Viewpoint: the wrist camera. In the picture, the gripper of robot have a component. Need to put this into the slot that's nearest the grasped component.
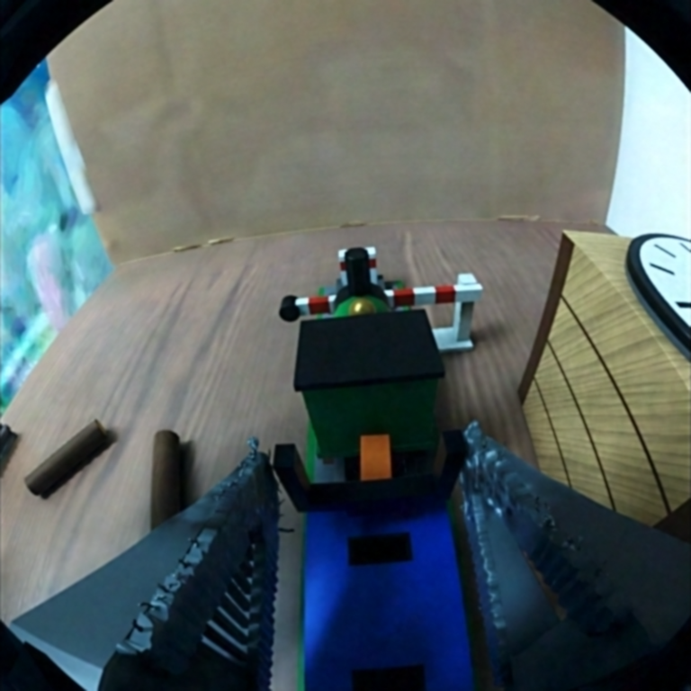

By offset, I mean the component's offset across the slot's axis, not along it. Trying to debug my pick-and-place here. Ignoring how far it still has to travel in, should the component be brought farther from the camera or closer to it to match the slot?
Closer

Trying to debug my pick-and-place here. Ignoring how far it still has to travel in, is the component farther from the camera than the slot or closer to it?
Farther

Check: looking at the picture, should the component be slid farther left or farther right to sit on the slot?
Farther right

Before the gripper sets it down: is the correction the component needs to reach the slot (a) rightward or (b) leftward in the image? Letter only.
a

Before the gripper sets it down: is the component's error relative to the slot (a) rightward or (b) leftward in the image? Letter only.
b
